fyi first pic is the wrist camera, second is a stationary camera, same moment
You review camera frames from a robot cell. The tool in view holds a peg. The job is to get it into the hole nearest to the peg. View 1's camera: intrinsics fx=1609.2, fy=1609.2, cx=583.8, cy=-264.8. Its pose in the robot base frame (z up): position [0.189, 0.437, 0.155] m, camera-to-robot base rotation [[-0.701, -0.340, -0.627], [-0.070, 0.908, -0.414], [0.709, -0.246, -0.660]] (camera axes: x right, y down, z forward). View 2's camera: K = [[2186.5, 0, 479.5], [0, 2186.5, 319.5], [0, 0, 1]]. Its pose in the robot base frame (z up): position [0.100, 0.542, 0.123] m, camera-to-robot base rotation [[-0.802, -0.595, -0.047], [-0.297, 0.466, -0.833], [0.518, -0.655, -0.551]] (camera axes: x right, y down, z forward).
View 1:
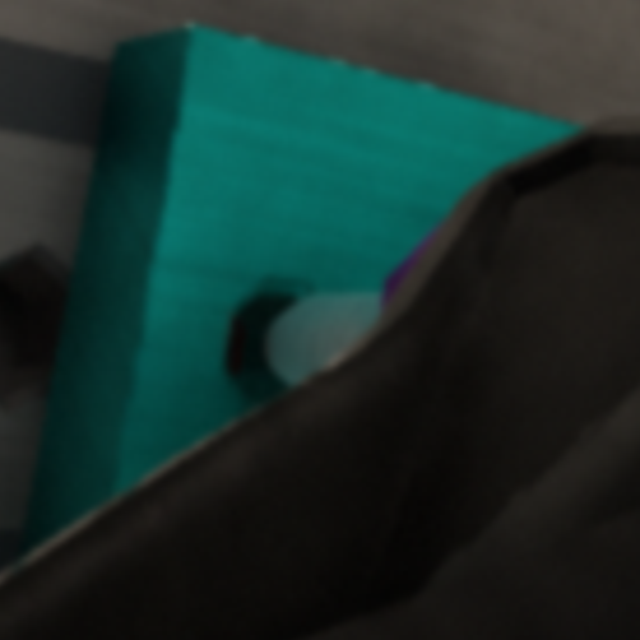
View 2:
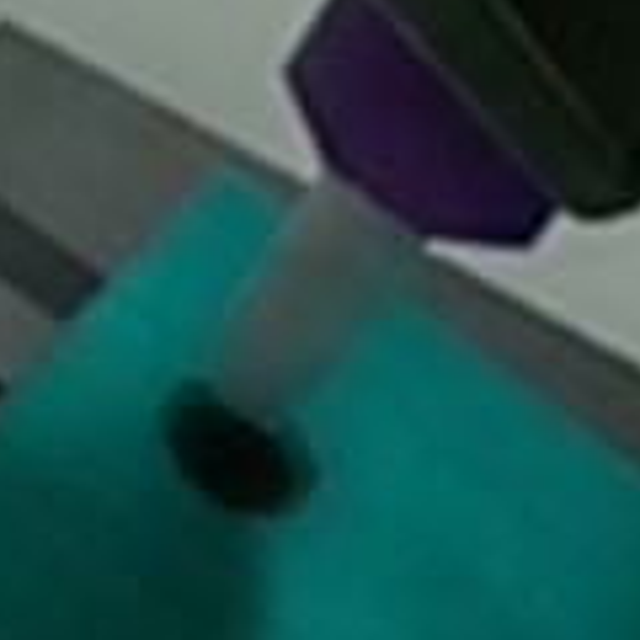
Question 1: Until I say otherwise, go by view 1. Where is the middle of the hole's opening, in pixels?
(279, 345)

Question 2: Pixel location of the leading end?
(288, 344)

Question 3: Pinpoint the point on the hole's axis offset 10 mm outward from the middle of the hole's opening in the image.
(348, 346)

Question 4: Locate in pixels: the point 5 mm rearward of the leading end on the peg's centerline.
(322, 344)

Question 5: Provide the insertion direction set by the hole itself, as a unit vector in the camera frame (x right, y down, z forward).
[-0.71, 0.25, 0.66]

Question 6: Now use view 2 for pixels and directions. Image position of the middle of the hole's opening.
(239, 446)

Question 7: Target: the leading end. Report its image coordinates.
(243, 393)

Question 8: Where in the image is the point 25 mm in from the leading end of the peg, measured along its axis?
(433, 125)

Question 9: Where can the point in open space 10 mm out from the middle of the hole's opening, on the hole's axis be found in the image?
(310, 349)

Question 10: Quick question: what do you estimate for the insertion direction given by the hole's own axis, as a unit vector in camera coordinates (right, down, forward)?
[-0.52, 0.65, 0.55]

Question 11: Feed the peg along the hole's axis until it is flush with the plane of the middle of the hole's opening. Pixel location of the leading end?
(217, 430)

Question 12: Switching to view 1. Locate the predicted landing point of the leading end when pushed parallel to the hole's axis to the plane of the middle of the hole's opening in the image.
(262, 343)

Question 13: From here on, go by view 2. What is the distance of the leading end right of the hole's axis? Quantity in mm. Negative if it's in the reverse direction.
-1.8

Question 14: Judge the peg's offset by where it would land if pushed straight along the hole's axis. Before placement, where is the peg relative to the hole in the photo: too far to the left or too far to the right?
It's too far to the left.

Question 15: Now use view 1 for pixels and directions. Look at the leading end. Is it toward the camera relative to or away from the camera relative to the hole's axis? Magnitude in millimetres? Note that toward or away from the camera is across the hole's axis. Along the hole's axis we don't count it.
Toward, 1.8 mm

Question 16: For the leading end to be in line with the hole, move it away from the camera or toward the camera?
Away
